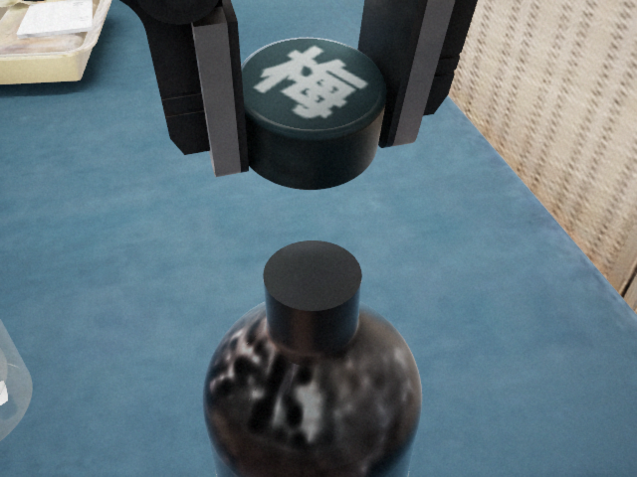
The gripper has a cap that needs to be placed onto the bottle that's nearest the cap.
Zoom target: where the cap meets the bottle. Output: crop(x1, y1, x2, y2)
crop(70, 0, 460, 390)
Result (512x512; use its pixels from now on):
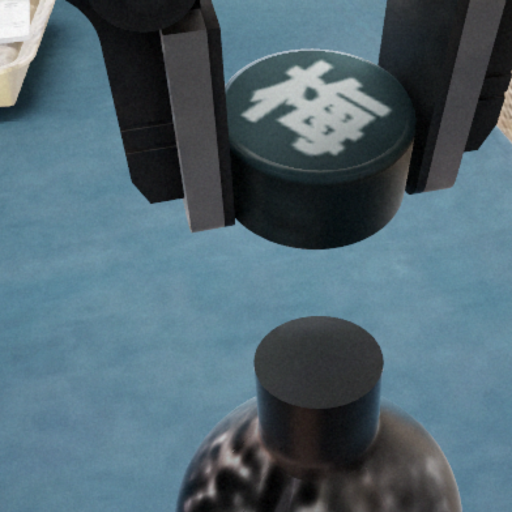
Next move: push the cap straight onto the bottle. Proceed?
No. Swing the cap's tail end 2° to the left and 11° further from the camera, pivoting on its lower end. Shift the cap 1 mm to the right and 6 mm nearer to the camera. Then guide it straight on.
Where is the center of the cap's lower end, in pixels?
(312, 180)
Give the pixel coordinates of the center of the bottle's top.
(318, 359)
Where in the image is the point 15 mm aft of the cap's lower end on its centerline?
(316, 106)
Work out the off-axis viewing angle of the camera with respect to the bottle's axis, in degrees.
45°
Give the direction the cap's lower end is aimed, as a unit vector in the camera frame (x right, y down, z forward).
[-0.05, 0.59, 0.80]
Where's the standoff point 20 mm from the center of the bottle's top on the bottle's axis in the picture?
(318, 276)
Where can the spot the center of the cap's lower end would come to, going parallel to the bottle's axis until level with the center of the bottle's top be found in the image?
(314, 337)
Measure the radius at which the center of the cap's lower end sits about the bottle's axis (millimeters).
6 mm
